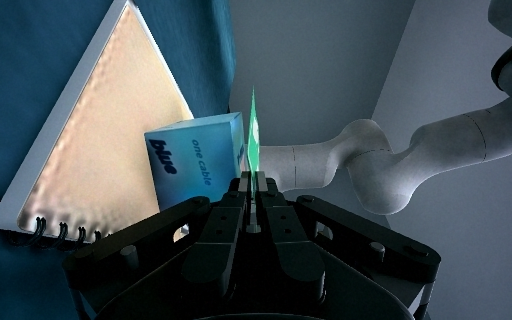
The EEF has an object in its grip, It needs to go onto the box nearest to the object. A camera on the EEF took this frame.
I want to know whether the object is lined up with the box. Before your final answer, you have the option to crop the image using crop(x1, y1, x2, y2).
crop(180, 90, 360, 270)
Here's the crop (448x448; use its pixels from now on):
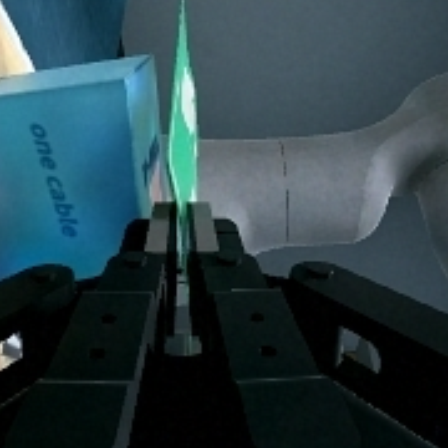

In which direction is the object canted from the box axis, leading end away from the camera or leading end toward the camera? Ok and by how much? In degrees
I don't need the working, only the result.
0.0 degrees

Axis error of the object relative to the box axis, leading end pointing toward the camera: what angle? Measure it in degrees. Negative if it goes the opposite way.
0.0

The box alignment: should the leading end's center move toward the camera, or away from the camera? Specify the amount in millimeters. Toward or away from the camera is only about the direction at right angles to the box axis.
Unclear from this view: somewhere between 26.0 mm toward and 3.0 mm away. I'd look again from closer, or from another side.

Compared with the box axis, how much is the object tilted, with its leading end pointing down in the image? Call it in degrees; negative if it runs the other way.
-1.5
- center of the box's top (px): [152, 164]
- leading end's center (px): [171, 165]
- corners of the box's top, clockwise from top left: [126, 72], [154, 53], [169, 221], [150, 309]
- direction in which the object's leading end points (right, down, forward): [-1.00, 0.03, 0.06]
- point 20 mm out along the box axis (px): [207, 161]

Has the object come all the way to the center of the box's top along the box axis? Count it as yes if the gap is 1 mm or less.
no
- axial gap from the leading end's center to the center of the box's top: 6.8 mm
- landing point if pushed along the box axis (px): [153, 166]
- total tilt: 1.5 degrees
